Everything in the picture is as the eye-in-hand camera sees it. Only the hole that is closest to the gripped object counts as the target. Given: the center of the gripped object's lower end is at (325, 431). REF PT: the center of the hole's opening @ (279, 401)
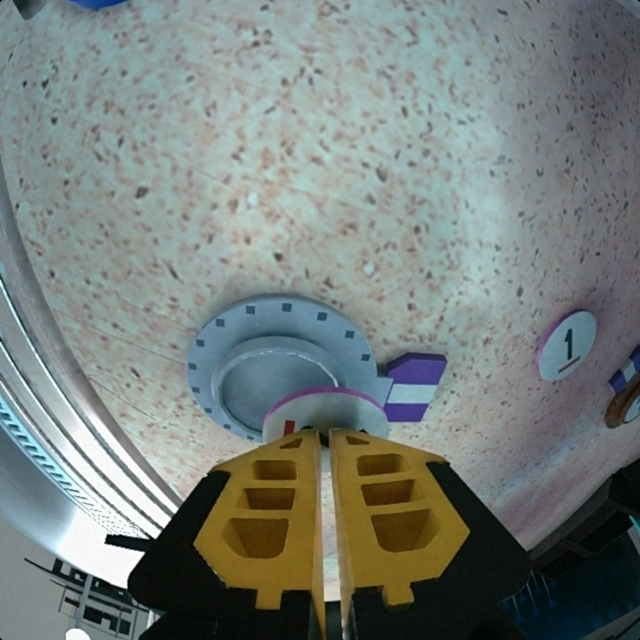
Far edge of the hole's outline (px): (281, 439)
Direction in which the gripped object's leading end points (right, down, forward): [-0.04, -0.49, 0.87]
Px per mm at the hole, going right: 2.8
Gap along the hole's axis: 13.1 mm
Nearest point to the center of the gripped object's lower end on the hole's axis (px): (277, 430)
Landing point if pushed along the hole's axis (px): (323, 403)
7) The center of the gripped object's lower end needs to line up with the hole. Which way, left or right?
Left
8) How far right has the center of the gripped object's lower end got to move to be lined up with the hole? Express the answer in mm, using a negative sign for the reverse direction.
-15.5
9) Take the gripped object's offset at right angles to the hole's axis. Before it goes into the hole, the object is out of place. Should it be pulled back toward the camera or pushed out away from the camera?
Pulled back
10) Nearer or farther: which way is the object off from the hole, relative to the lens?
Farther
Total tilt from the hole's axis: 1 degree
